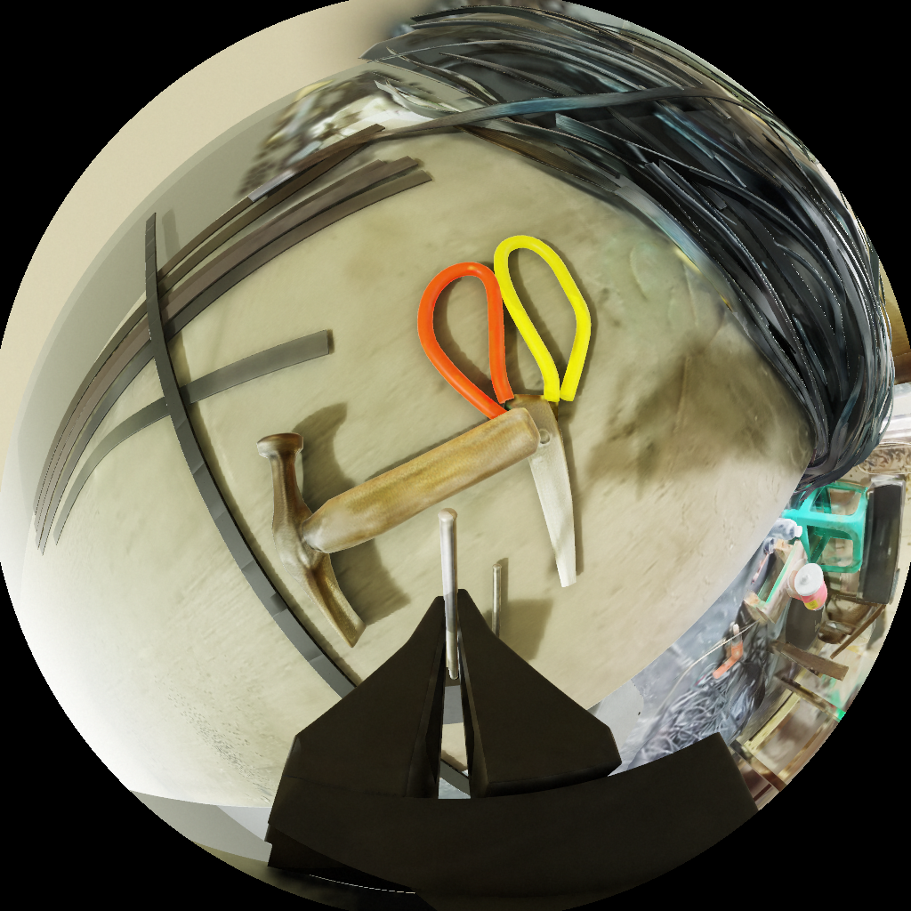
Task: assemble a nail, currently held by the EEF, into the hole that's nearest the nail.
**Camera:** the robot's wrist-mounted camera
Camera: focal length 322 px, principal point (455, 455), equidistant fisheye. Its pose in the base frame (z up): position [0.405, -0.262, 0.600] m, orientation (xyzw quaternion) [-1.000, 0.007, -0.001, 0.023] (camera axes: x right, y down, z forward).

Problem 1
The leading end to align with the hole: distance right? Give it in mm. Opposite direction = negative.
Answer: 0.2
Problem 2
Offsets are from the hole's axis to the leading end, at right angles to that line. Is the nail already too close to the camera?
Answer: Yes
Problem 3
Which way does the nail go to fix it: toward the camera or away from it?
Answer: Away from the camera, 9.6 mm.
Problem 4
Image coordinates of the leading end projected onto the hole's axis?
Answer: (454, 662)
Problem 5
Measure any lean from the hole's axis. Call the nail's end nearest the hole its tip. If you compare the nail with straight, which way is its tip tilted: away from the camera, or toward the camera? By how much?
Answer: Away from the camera, 15 degrees
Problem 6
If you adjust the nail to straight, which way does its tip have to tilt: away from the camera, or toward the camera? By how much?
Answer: Toward the camera, 15 degrees
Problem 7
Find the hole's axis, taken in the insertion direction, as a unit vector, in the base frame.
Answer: [0.00, -0.98, -0.21]
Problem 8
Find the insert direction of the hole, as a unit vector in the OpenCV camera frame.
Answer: [0.01, 0.99, 0.17]
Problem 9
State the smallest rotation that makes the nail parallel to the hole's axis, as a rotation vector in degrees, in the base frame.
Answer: [-15, 0, 0]
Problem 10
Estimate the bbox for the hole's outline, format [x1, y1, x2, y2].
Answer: [449, 671, 460, 679]
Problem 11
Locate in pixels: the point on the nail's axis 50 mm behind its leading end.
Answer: (451, 615)
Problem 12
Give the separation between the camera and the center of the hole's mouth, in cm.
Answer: 17.5 cm
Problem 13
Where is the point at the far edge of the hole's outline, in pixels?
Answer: (454, 671)
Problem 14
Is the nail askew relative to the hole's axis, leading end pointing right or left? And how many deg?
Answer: 0°
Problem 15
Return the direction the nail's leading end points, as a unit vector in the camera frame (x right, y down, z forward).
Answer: [0.02, 0.91, 0.42]
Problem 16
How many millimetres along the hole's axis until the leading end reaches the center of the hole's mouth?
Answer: 10.6 mm
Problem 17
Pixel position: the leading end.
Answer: (454, 676)
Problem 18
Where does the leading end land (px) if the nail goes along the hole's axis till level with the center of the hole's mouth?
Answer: (454, 689)
